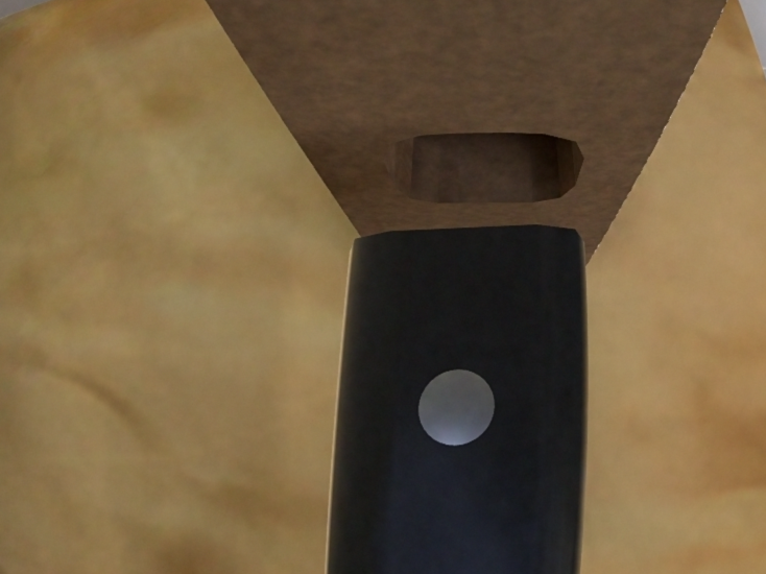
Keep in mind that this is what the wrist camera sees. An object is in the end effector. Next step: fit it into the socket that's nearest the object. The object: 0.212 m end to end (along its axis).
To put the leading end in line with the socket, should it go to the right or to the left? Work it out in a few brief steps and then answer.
Leading end at [467, 254], socket at [484, 172]
Gap along the axis ≈ 15.5 mm
Pushed straight in, it lands at [468, 139]
Its miss has a component of 15.1 px to the left
Scale that way ≈ 7.28 px/mm
Offset = 15.1 / 7.28 = 2.1 mm
Answer: right
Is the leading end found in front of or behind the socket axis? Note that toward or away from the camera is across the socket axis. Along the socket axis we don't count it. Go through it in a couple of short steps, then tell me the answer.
Leading end at [467, 254], socket at [484, 172]
Gap along the axis ≈ 15.5 mm
Pushed straight in, it lands at [468, 139]
Its miss has a component of 33.1 px toward the viewer
Scale that way ≈ 3.48 px/mm
Offset = 33.1 / 3.48 = 9.5 mm
Answer: in front
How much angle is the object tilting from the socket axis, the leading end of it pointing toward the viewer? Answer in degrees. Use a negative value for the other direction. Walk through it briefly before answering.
If it were straight, the object would be seen about 72° from end-on
It's seen about 72° from end-on
Its rear end leans 72 - 72 = 0°
Answer: 0
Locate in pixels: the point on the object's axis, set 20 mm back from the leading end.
[463, 428]
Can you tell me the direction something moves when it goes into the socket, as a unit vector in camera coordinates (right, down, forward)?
[0.05, -0.93, 0.35]
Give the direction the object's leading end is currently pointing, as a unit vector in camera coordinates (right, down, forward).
[0.05, -0.93, 0.36]
